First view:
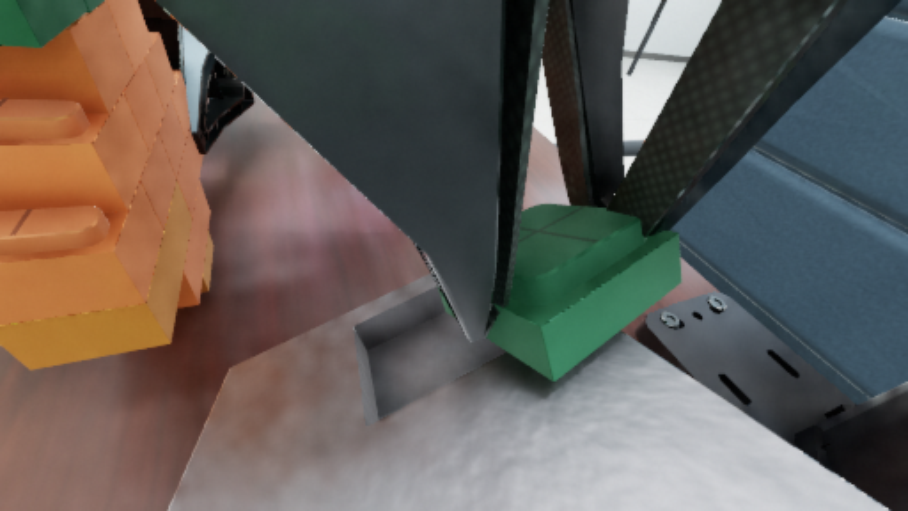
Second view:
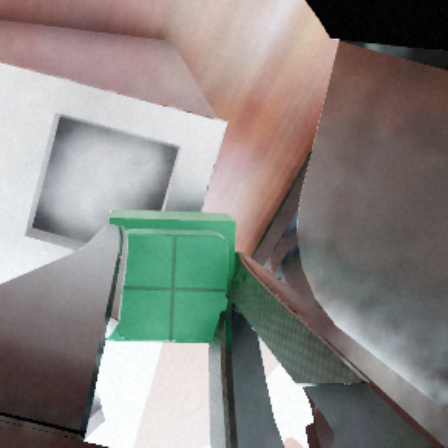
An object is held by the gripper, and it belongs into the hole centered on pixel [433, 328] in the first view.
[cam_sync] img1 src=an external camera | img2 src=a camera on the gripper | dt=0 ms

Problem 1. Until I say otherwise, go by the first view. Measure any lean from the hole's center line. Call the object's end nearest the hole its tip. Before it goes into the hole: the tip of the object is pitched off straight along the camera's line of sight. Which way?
Toward the lens

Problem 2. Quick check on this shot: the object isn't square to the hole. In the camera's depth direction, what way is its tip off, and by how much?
Toward the camera, 3°

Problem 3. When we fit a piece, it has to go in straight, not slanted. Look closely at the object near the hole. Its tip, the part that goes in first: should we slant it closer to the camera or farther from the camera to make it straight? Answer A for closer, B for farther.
B

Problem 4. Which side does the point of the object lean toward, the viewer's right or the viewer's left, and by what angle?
The viewer's left, 3°

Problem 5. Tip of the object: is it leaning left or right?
Left.

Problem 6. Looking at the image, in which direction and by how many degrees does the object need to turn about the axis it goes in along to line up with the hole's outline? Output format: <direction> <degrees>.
clockwise 13

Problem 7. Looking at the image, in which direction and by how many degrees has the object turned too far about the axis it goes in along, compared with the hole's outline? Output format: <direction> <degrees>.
counterclockwise 13

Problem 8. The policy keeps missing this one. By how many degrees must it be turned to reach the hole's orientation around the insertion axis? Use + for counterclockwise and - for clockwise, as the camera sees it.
-13°

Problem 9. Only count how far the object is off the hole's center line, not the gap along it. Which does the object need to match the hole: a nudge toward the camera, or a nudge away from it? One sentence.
It needs a nudge away from the camera.

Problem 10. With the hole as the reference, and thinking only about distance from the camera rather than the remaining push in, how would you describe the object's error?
Closer to the camera than the target

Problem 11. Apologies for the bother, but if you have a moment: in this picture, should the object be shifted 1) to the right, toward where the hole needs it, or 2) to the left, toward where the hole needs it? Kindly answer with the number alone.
2

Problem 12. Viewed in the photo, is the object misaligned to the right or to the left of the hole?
Right

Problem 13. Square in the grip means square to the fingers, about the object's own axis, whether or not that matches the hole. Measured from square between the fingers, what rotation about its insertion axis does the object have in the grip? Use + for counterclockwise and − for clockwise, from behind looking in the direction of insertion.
12°

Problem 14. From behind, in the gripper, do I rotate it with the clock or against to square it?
with

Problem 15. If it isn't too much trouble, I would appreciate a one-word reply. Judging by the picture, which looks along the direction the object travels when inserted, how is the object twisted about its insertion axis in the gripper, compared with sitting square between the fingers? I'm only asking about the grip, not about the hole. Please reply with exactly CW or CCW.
CCW
